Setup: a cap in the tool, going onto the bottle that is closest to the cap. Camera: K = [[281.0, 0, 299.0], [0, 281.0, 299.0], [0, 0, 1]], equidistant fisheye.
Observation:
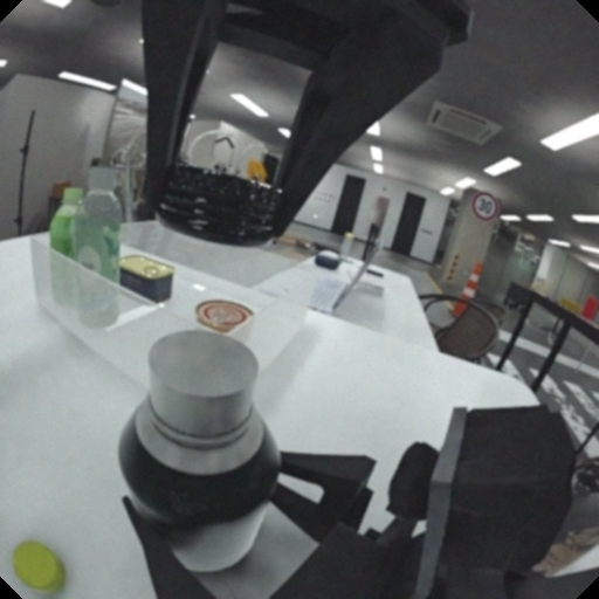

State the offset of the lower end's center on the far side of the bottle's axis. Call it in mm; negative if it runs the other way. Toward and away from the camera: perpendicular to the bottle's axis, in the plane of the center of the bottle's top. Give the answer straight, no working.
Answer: +21.3

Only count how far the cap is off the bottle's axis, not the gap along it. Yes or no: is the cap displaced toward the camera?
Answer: No

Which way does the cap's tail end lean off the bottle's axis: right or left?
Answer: right

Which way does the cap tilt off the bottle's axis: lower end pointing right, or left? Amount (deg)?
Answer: left, 4.2°
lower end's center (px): [213, 231]
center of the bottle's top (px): [203, 357]
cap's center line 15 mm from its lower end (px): [225, 186]
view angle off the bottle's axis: 55.0°
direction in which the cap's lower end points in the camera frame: [-0.31, 0.90, 0.32]
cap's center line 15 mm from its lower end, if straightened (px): [221, 185]
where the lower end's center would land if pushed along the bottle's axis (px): [200, 323]
